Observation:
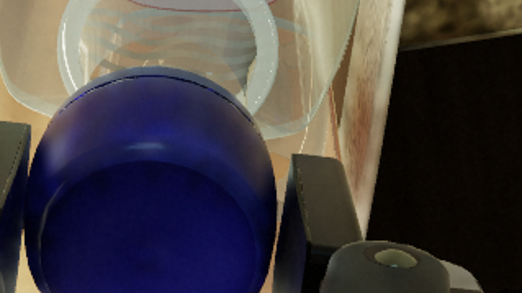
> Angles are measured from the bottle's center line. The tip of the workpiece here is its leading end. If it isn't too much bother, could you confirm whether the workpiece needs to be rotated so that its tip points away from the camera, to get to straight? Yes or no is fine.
No
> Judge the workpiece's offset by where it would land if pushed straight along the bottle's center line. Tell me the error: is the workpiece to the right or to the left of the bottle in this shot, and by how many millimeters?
To the left, 0.8 millimeters
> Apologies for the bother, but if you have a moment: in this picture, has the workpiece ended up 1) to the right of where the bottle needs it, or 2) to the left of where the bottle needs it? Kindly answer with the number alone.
2
